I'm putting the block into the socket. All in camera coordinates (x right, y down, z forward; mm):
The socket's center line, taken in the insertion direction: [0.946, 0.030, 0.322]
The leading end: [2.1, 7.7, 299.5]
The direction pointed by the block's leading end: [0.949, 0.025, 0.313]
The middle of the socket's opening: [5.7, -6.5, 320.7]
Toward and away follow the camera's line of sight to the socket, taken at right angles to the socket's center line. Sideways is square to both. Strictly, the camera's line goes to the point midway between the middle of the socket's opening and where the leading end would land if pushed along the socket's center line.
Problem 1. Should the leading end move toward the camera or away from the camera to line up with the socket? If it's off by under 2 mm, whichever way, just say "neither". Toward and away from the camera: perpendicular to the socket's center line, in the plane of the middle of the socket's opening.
away
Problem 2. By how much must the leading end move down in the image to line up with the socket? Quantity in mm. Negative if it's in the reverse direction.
-14.3
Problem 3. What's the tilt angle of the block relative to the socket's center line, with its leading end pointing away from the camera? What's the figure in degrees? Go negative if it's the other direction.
-1
